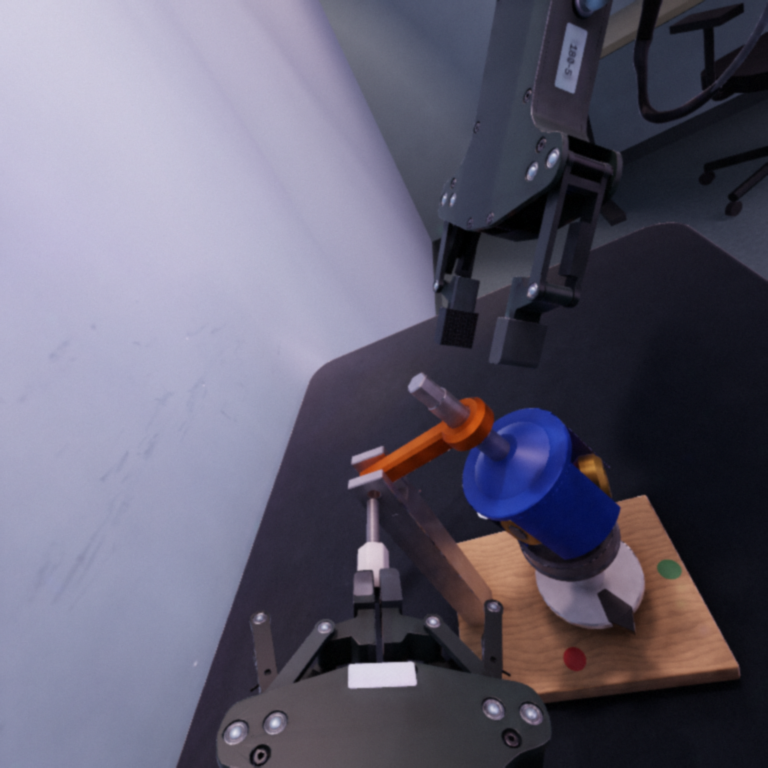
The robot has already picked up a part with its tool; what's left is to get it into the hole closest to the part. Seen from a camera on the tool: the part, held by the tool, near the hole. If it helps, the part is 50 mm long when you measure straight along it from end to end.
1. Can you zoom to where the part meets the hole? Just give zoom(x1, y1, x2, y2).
zoom(330, 470, 430, 570)
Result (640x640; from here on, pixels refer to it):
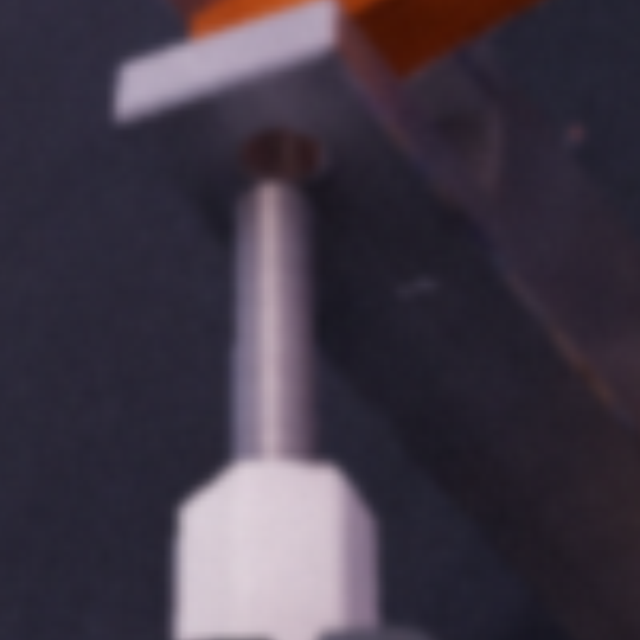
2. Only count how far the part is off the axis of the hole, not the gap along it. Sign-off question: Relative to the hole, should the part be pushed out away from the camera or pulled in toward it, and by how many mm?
In toward the camera, 3.7 mm
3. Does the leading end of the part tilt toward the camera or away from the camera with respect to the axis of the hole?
away
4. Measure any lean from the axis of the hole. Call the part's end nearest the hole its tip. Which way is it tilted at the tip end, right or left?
left
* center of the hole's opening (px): (281, 157)
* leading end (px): (273, 199)
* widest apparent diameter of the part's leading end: 74 px
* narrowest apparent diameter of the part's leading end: 49 px
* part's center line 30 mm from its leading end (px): (276, 533)
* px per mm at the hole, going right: 12.5
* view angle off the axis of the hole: 52 degrees
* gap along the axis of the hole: 1.3 mm
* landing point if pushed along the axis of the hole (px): (274, 186)
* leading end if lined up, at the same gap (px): (280, 170)
